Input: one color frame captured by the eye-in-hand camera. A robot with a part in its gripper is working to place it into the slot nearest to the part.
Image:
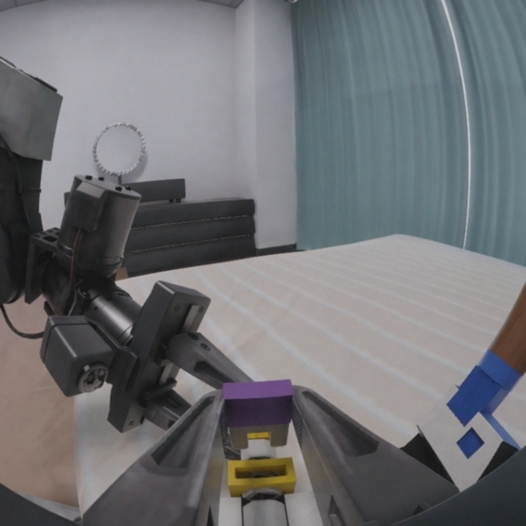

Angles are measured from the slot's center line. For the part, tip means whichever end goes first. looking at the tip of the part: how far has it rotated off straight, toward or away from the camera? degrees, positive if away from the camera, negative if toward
+4°

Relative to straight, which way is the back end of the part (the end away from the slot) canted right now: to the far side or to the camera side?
Camera side

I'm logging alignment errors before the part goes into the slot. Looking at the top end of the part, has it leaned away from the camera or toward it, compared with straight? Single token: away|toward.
toward

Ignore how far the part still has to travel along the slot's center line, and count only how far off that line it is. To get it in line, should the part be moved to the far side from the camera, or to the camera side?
To the camera side, 6 mm.
